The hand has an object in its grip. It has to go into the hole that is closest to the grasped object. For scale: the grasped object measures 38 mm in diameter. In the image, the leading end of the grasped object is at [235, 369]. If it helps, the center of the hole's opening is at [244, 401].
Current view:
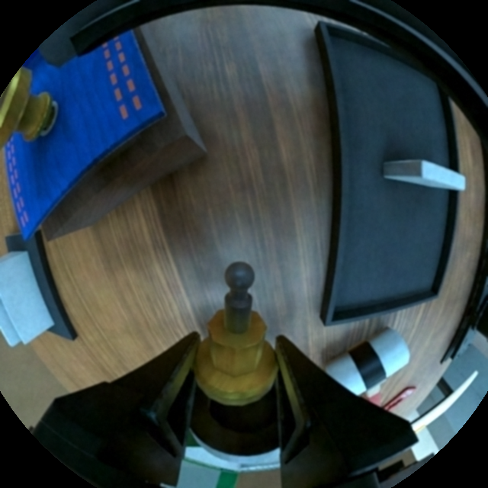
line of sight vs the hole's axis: 28 degrees
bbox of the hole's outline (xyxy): [207, 374, 281, 432]
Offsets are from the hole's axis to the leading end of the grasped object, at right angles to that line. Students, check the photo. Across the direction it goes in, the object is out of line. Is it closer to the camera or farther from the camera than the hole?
Farther
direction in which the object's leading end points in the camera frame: [-0.05, 0.90, 0.42]
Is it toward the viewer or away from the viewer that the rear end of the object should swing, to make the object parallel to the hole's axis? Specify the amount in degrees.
away, 9 degrees
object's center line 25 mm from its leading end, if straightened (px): [236, 333]
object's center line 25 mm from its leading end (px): [236, 339]
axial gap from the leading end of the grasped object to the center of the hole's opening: 0.0268 m
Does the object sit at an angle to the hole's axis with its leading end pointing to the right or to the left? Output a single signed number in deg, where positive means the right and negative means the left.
-1
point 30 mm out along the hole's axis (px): [247, 372]
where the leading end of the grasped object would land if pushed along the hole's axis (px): [234, 395]
